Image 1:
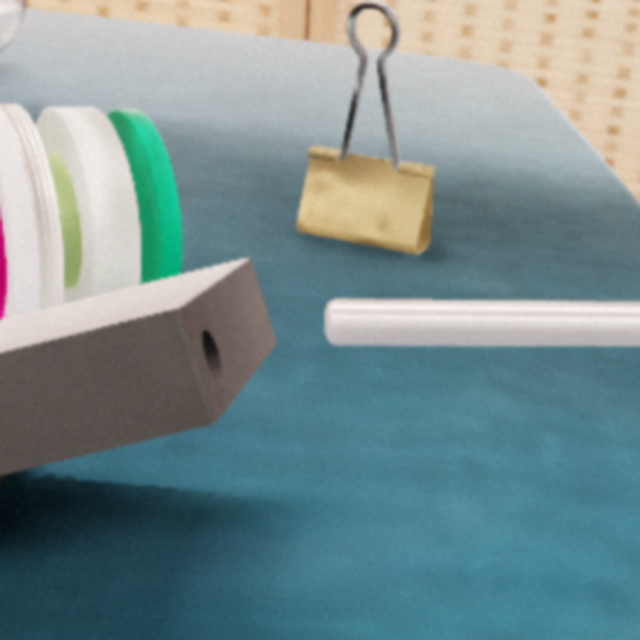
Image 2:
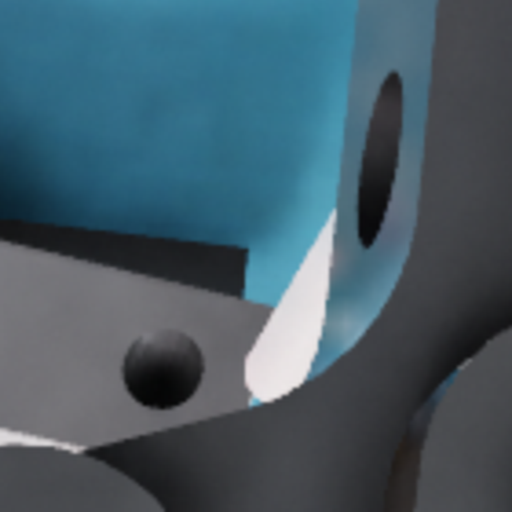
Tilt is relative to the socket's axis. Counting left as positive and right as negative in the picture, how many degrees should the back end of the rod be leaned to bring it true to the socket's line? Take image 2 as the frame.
7°
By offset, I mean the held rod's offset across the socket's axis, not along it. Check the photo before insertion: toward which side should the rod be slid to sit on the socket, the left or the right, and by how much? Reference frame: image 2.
The left, 6.5 mm
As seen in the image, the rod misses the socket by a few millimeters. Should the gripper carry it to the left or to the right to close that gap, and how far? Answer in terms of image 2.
To the left, 6.5 mm
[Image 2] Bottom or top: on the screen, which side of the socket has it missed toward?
bottom
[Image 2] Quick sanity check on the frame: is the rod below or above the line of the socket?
Below
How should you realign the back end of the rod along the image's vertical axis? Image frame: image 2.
Tilt it down
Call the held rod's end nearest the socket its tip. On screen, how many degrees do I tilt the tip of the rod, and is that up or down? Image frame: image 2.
12°, up
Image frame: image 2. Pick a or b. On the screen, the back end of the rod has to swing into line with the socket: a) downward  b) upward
a
